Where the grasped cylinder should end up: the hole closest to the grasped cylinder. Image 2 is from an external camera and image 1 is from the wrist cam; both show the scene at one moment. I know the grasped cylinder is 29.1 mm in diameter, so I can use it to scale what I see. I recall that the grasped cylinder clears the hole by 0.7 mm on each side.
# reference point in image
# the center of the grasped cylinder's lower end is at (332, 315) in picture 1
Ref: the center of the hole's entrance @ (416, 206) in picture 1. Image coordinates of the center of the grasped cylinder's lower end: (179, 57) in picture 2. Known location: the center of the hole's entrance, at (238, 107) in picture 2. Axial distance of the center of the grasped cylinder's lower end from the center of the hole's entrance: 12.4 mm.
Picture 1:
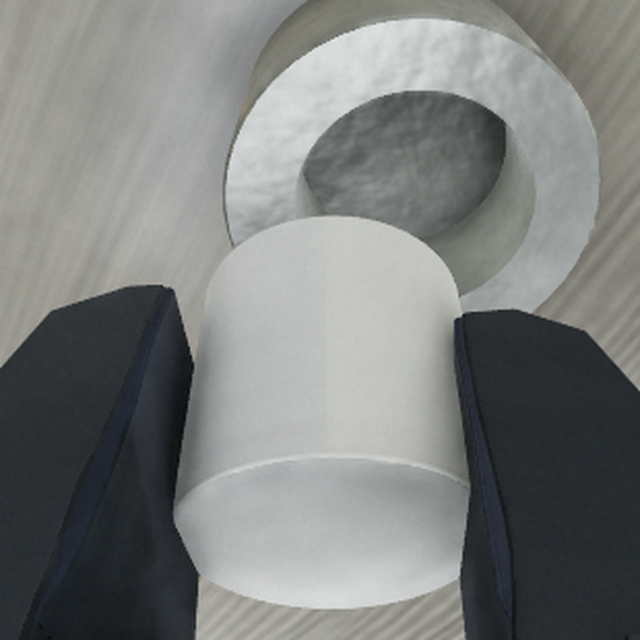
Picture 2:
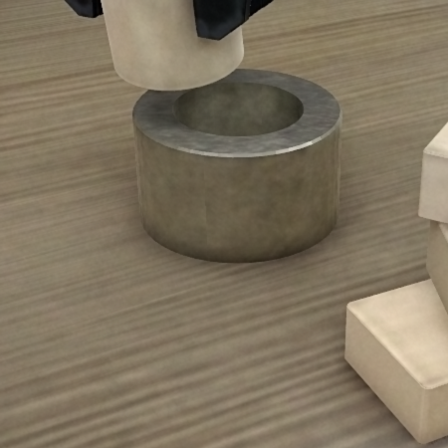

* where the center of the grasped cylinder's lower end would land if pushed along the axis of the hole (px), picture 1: (331, 258)
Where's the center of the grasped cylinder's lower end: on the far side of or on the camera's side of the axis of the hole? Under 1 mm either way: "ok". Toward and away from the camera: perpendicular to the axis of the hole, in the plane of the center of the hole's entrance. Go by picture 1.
far side
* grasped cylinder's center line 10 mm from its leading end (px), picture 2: (173, 17)
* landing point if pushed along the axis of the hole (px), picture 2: (182, 108)
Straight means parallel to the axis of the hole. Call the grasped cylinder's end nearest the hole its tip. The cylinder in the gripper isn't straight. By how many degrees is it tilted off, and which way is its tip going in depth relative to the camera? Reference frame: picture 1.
9°, tip toward the camera
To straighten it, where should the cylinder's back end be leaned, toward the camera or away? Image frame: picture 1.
It should be leaned toward the camera.
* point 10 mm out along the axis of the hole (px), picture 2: (237, 67)
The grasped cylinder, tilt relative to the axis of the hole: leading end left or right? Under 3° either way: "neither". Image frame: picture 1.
neither
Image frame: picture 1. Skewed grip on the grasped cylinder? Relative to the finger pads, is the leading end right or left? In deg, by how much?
0°
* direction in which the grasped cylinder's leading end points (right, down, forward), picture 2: [0.02, 0.78, 0.63]
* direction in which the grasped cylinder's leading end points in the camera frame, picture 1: [0.01, -0.58, 0.81]
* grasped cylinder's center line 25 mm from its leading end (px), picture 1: (333, 503)
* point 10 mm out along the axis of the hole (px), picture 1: (426, 247)
